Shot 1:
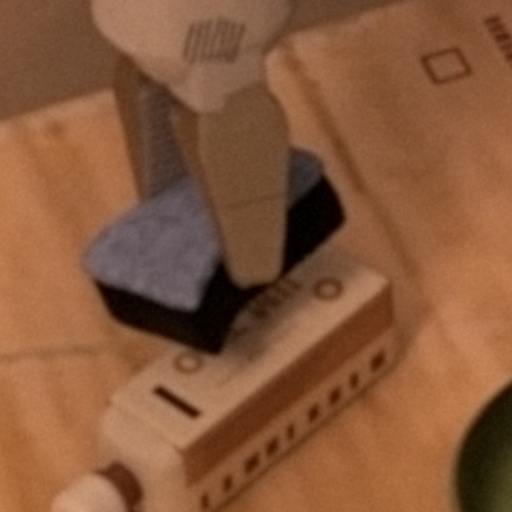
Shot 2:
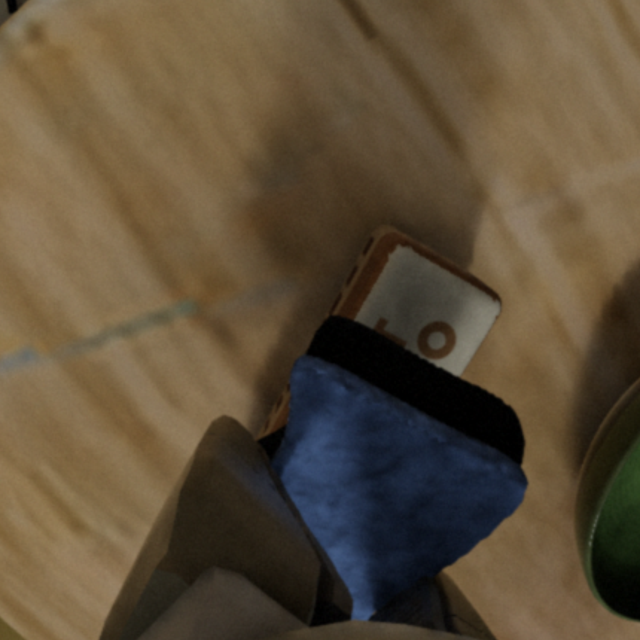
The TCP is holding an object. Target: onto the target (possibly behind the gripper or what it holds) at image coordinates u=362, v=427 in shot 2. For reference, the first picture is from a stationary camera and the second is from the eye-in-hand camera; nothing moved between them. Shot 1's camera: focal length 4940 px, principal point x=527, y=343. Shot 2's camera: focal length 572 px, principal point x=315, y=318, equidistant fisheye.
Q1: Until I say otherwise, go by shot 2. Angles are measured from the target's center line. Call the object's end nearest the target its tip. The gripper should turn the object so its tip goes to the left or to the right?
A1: So the tip goes to the left.

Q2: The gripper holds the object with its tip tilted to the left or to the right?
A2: The tip is tilted to the right.

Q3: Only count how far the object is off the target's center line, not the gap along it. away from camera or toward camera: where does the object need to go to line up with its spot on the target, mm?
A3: away from camera, 6.3 mm

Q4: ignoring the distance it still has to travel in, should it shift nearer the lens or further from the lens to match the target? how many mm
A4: further from the lens, 6.3 mm

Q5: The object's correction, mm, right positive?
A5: 8.1 mm

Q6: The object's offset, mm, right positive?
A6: -8.1 mm
